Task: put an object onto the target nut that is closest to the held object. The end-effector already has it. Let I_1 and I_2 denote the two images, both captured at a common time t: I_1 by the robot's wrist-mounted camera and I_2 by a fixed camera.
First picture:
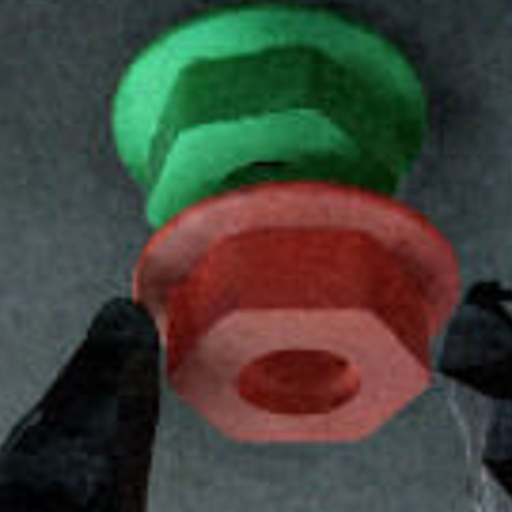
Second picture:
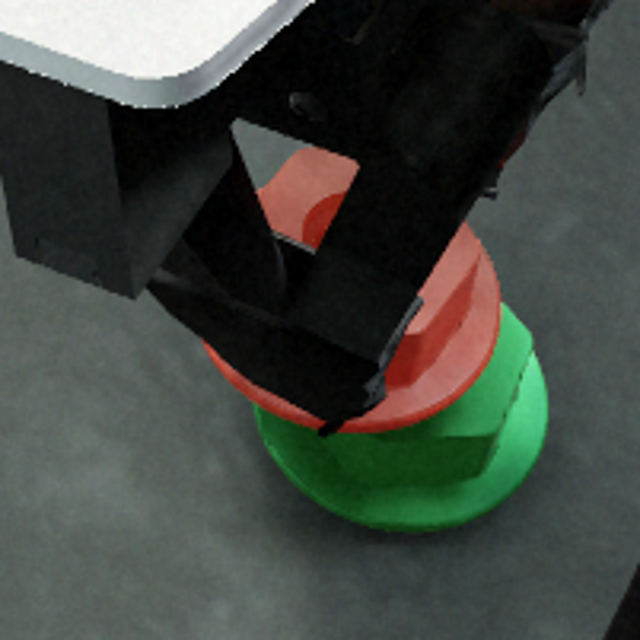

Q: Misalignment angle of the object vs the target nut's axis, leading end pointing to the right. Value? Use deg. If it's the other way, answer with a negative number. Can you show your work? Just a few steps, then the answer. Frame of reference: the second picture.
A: Leading end at (346, 304)
10 mm back along its center line: (356, 252)
If it were straight, that would be at (360, 255)
The difference has a component of 4.6 px to the left
At about 9.26 px/mm, that's 4.6 / 9.26 = 0.5 mm
Its tail end leans asin(0.5 / 10) = 3° that way, so its leading end points to the right
Answer: 3
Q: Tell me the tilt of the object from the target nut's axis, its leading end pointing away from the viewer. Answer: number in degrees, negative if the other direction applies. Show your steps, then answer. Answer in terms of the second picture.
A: If it were straight, the object would be seen about 33° from end-on
It's seen about 35° from end-on
Its tail end leans 35 - 33 = 2° away from the viewer, so its leading end points toward the viewer
Answer: -2
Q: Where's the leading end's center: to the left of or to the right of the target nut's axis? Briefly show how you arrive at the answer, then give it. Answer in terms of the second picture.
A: Leading end at (346, 304), target nut at (418, 345)
Gap along the axis ≈ 3.5 mm
Pushed straight on, it lands at (341, 321)
Its miss has a component of 80.9 px to the left
Scale that way ≈ 8.98 px/mm
Offset = 80.9 / 8.98 = 9.0 mm
Answer: Left
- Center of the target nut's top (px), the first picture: (272, 203)
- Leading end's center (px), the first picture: (296, 281)
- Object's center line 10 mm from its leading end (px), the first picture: (298, 360)
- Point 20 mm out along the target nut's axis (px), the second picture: (450, 247)
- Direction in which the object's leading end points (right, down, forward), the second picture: [-0.16, 0.59, 0.79]
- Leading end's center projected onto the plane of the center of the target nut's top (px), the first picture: (295, 257)
